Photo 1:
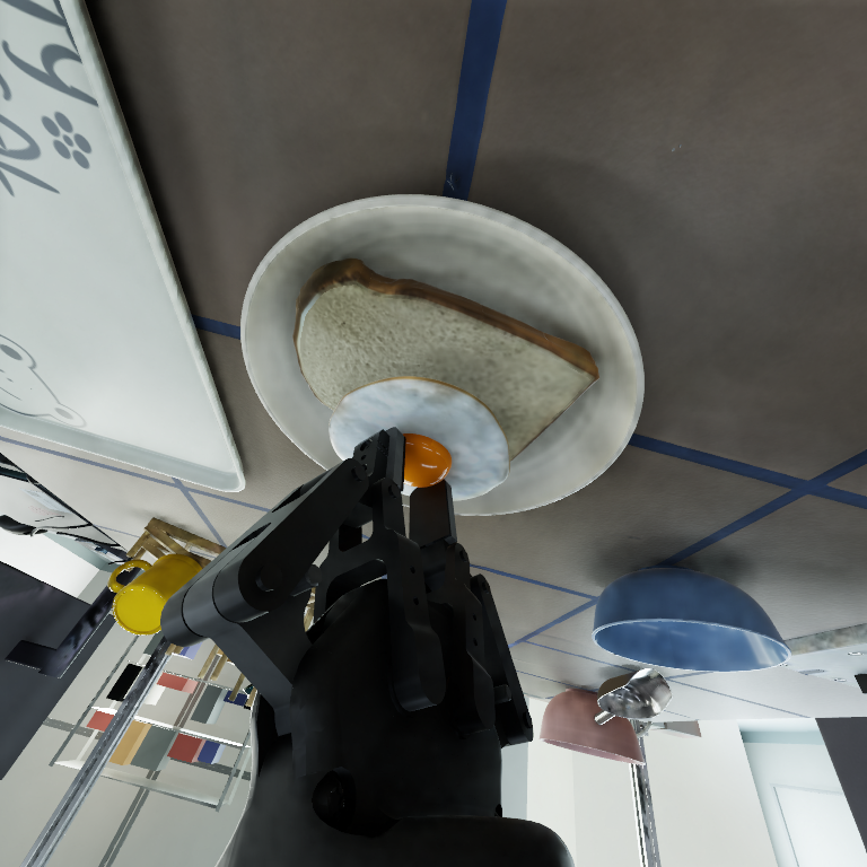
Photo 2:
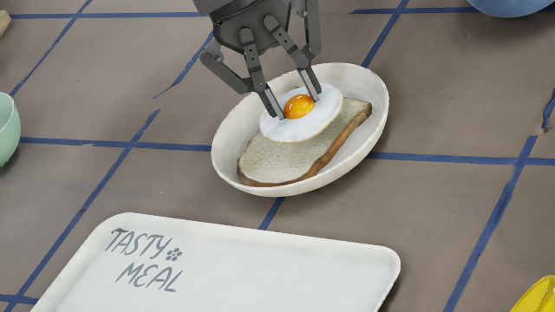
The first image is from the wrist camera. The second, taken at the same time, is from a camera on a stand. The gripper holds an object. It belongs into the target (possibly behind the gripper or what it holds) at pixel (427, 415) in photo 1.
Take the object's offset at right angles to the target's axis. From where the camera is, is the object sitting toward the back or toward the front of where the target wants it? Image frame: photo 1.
back
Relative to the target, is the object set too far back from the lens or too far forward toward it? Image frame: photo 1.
Too far back from the lens, 10.9 mm.
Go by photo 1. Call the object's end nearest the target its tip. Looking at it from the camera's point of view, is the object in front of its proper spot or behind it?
behind
